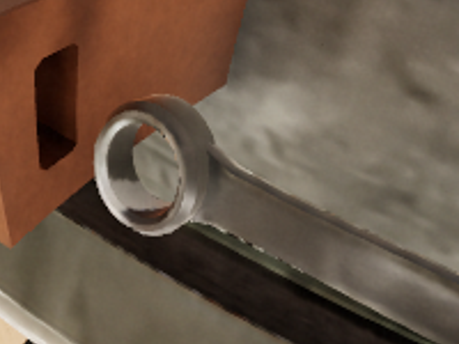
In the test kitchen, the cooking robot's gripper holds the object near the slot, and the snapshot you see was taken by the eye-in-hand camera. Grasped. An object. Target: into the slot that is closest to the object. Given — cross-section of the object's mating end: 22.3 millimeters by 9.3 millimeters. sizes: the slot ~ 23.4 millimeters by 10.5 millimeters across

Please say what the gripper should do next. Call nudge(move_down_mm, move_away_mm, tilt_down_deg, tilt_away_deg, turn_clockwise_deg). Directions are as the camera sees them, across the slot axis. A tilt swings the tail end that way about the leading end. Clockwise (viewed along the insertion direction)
nudge(-0.4, -0.3, 1, 0, -15)

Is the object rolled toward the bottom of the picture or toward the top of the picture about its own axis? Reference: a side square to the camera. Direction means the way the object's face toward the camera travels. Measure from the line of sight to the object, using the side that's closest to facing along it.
Down
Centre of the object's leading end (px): (107, 140)
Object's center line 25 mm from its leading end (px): (219, 199)
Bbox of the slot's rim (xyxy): [34, 40, 79, 175]
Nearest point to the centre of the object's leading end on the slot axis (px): (107, 137)
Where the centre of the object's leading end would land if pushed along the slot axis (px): (56, 111)
